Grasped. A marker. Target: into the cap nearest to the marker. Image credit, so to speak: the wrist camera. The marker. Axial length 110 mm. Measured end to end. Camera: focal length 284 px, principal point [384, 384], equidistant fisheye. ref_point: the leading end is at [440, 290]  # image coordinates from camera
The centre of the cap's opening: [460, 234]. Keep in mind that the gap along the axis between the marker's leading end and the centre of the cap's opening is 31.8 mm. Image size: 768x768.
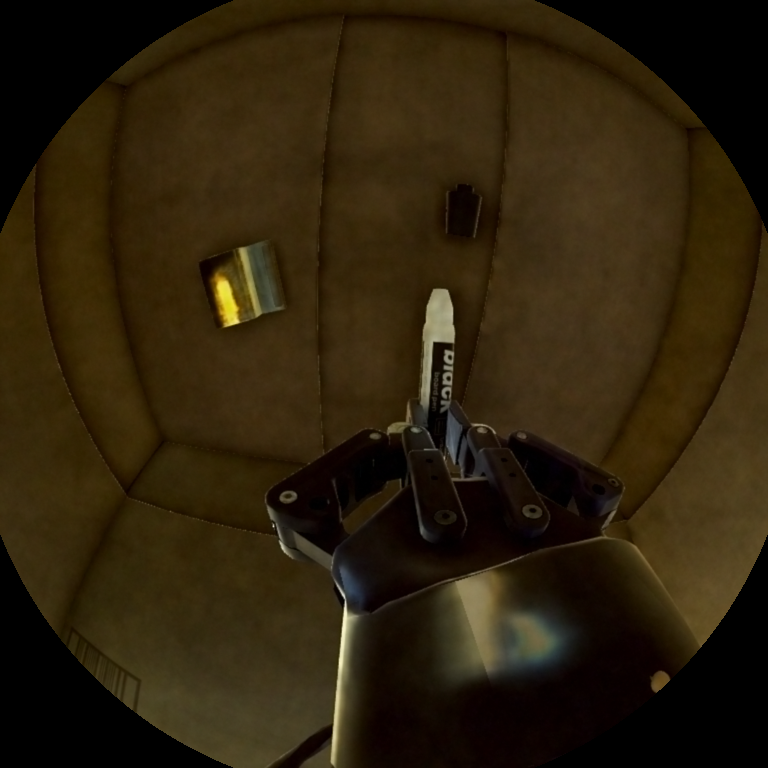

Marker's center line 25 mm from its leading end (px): [438, 335]
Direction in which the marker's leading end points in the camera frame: [0.04, -0.99, -0.15]
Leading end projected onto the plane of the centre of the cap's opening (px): [446, 232]
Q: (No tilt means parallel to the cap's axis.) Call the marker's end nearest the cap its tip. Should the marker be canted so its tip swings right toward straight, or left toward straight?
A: Right
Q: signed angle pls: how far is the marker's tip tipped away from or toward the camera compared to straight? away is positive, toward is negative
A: +21°
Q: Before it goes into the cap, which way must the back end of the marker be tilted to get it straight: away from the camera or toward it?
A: The back end must be tilted 21° away from the camera.
